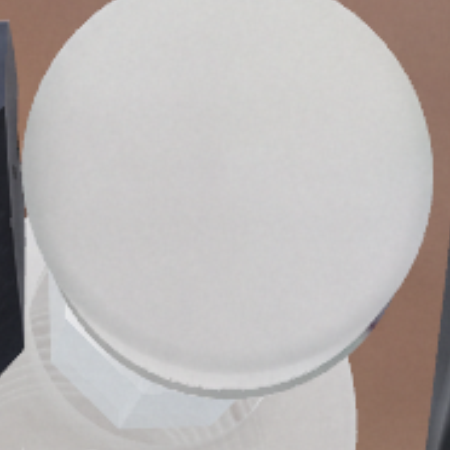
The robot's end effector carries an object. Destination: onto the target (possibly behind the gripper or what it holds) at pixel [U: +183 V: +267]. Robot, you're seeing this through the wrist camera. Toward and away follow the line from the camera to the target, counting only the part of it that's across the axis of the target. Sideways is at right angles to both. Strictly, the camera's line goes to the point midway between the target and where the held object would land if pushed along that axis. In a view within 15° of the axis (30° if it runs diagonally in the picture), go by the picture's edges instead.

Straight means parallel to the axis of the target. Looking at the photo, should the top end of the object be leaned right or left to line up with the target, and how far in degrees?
Right, 6°
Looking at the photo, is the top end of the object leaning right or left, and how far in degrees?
Left, 6°
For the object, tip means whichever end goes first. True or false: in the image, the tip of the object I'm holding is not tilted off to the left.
True
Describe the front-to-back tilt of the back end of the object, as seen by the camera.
Leaning toward the camera
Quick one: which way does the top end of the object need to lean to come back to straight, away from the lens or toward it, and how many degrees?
Away from the lens, 13°
